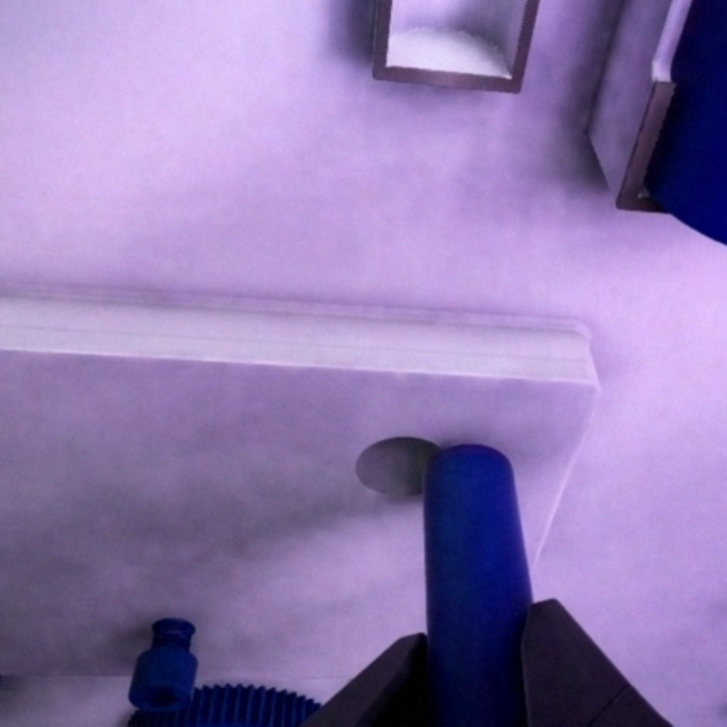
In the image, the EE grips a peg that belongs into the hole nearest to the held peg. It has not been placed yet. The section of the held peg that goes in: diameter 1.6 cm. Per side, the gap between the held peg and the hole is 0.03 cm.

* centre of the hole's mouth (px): [402, 468]
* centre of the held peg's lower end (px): [467, 474]
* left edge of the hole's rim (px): [355, 471]
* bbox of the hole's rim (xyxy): [356, 438, 449, 497]
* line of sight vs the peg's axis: 46.8°
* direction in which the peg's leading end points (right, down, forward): [-0.03, -0.54, 0.84]
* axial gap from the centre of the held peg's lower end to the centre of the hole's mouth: 3.1 mm
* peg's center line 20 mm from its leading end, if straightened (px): [478, 579]
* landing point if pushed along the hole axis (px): [466, 460]

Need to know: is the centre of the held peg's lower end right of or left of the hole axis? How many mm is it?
11.4 mm right

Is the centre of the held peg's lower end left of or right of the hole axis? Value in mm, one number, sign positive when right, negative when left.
11.4

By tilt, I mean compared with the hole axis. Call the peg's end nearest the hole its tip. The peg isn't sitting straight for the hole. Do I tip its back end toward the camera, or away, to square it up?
Away

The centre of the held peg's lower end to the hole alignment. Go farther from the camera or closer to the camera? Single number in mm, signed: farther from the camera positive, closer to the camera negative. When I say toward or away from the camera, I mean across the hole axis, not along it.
1.0

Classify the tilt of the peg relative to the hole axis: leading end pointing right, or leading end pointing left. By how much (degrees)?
0.7° right
